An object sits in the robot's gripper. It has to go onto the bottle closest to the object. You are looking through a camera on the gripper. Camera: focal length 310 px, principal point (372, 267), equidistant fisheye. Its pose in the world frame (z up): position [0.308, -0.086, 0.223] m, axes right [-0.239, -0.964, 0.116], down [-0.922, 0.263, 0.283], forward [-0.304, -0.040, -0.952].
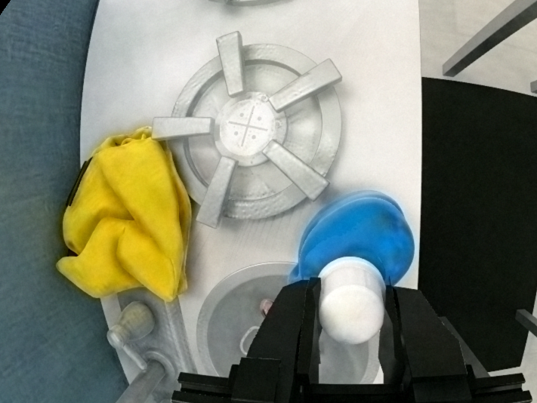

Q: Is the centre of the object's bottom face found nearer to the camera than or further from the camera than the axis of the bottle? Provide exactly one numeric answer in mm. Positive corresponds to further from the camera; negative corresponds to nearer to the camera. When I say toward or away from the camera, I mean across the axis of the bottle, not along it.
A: 4
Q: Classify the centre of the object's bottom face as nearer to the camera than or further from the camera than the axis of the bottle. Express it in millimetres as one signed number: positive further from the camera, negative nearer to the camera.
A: 4
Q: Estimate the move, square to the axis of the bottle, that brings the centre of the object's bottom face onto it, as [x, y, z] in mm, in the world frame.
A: [3.3, -6.8, 0.0]
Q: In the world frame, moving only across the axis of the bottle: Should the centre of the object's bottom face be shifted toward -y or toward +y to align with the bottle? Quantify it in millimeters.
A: 7 mm -y
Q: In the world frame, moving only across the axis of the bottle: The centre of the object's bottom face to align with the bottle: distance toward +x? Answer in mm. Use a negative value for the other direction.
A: 3
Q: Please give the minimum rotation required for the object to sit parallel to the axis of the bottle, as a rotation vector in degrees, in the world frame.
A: [1, 0, 0]
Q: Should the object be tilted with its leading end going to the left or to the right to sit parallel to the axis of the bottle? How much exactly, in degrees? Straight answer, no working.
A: 1.3 degrees left
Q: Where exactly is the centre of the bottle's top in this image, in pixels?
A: (365, 275)
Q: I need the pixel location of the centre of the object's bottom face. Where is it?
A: (349, 289)
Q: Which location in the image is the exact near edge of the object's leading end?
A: (342, 256)
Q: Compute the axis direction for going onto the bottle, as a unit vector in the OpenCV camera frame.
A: [-0.12, -0.28, 0.95]
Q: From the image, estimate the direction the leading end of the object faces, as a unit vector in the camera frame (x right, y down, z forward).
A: [-0.09, -0.28, 0.95]
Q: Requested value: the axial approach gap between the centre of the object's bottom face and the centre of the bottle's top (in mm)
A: 1
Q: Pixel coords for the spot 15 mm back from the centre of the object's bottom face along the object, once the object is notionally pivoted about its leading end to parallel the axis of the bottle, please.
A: (352, 305)
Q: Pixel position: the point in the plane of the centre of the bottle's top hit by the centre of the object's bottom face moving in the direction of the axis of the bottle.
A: (349, 288)
